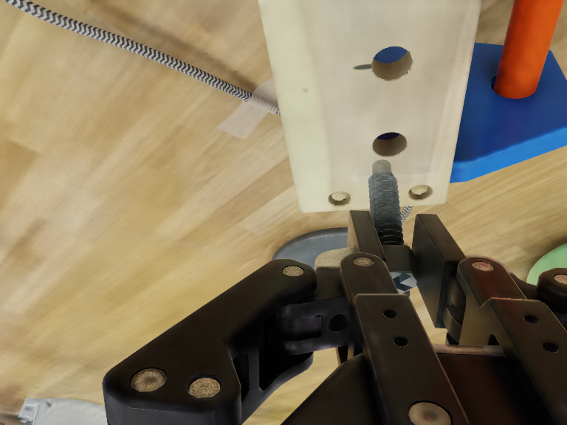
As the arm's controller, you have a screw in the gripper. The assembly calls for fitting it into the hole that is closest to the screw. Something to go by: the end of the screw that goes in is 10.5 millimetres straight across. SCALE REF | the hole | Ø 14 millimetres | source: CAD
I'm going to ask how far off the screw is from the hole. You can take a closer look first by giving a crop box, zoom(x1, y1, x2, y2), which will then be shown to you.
zoom(290, 80, 450, 240)
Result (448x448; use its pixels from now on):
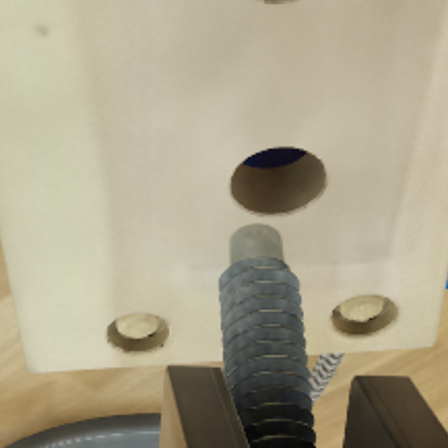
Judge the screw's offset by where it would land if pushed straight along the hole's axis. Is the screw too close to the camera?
Yes.
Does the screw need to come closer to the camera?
No.
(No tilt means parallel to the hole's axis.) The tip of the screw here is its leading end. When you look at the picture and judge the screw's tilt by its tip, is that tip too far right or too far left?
The tip is too far right.
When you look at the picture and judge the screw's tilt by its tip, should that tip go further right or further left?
The tip should go further left.
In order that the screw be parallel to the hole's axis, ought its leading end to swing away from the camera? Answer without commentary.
Yes
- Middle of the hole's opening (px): (278, 182)
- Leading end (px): (254, 238)
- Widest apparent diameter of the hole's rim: 97 px
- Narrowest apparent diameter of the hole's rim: 66 px
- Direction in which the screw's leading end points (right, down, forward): [0.04, -0.83, 0.56]
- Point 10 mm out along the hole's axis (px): (285, 232)
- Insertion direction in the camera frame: [0.03, -0.80, 0.61]
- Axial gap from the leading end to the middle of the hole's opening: 14 mm
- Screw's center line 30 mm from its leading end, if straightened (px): (276, 411)
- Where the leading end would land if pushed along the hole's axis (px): (246, 169)
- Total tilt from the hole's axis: 3.5°
